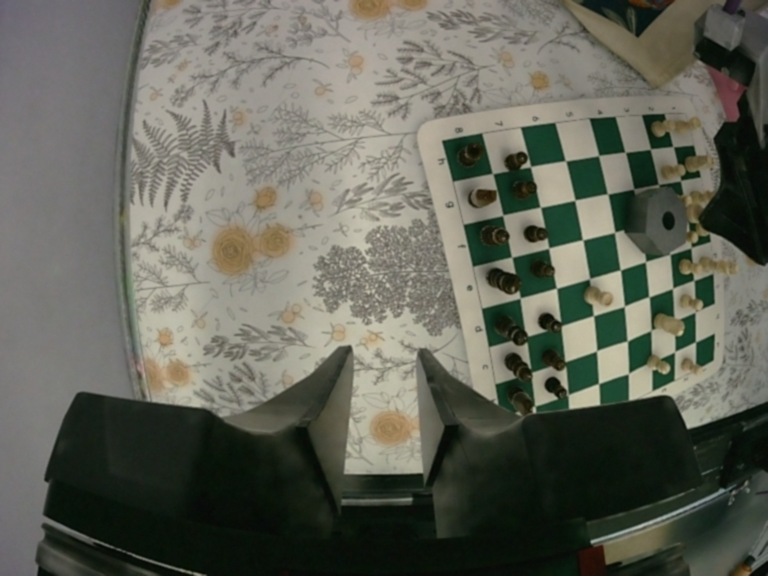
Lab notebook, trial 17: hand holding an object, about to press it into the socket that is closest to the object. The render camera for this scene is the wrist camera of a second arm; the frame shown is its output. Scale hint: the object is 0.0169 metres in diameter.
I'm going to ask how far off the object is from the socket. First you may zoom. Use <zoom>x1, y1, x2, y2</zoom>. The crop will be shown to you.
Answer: <zoom>630, 160, 730, 260</zoom>
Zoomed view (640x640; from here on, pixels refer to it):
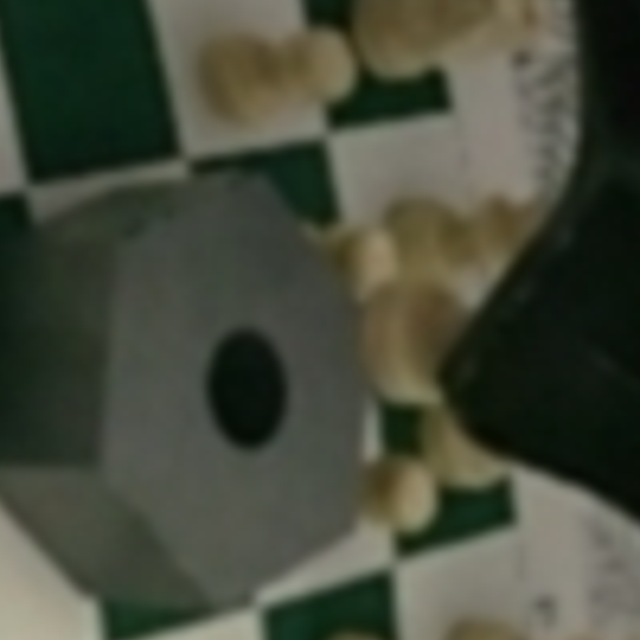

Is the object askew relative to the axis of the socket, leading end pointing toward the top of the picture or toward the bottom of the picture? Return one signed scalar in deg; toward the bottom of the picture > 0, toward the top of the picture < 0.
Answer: -1

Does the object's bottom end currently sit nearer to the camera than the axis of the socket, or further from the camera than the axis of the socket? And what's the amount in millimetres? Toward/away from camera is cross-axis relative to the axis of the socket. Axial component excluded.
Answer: Further, 3.7 mm

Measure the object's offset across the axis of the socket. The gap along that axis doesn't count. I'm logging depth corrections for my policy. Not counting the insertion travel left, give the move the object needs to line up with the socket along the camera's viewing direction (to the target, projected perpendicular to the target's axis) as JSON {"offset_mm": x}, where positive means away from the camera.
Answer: {"offset_mm": -3.7}

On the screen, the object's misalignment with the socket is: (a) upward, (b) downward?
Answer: (a) upward

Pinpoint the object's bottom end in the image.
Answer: (397, 339)

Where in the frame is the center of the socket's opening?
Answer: (247, 389)

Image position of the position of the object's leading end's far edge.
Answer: (434, 339)

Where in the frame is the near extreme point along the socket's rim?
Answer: (206, 390)

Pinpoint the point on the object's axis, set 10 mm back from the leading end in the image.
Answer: (445, 339)

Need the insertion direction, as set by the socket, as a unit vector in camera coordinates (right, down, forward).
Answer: [0.00, -0.14, 0.99]

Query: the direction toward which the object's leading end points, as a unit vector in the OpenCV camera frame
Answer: [0.01, -0.16, 0.99]

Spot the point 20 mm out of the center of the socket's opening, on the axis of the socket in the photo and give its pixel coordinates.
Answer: (337, 389)

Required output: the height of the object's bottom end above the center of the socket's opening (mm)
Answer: 29.7 mm

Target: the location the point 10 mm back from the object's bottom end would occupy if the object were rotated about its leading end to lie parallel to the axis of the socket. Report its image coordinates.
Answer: (446, 338)

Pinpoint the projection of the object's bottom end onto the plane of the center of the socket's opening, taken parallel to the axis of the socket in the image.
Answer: (261, 343)
